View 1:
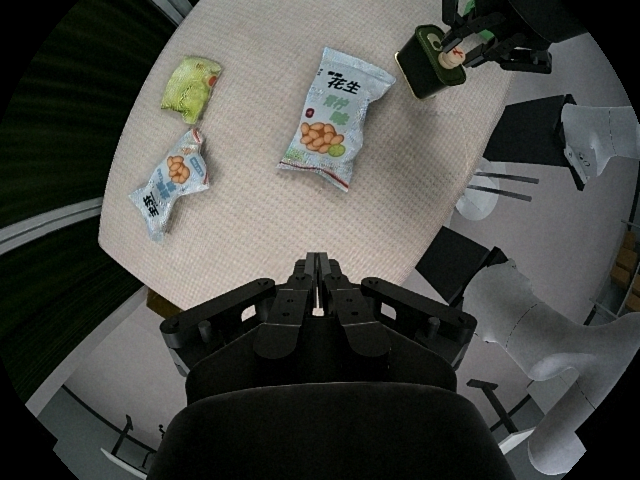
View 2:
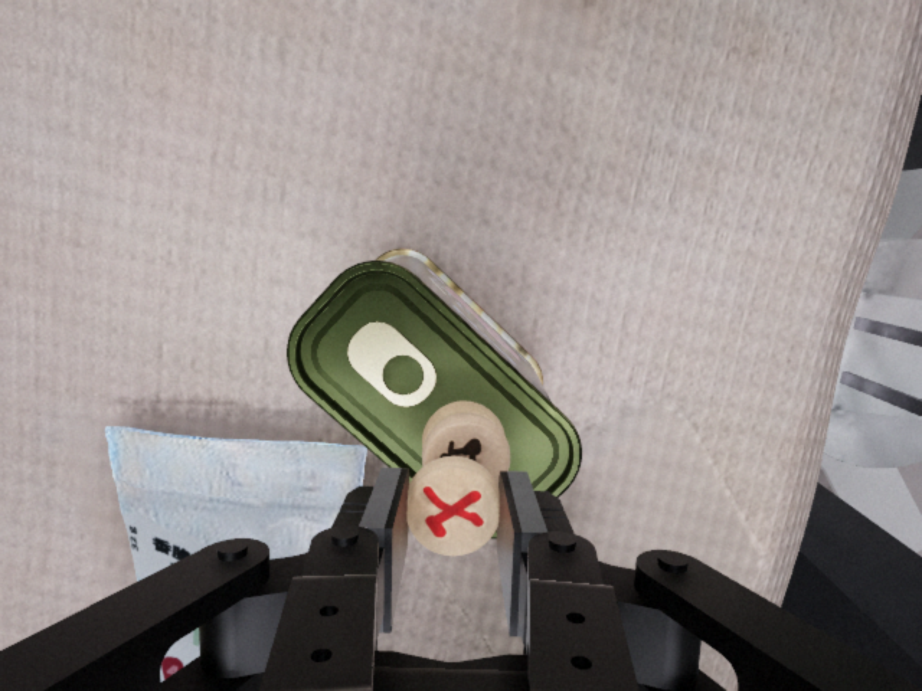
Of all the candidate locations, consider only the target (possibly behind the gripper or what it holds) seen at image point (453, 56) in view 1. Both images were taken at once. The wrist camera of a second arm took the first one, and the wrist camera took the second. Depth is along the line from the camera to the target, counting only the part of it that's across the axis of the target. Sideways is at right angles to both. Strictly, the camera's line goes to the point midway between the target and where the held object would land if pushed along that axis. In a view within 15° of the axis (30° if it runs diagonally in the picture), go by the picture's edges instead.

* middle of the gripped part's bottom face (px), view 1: (453, 56)
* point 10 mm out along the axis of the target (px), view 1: (457, 53)
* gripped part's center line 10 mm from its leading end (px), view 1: (457, 52)
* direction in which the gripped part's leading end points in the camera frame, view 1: [-0.04, -0.25, 0.97]
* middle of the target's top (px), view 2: (466, 463)
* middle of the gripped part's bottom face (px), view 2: (453, 497)
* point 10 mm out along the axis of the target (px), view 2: (467, 478)
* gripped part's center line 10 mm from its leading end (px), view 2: (453, 513)
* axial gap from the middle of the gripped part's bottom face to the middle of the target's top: 0.77 cm
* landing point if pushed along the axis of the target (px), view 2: (453, 485)
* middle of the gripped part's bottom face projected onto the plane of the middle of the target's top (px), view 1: (450, 58)

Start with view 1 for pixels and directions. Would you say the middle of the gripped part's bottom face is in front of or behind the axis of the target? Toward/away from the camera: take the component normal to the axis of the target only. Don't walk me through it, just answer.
in front
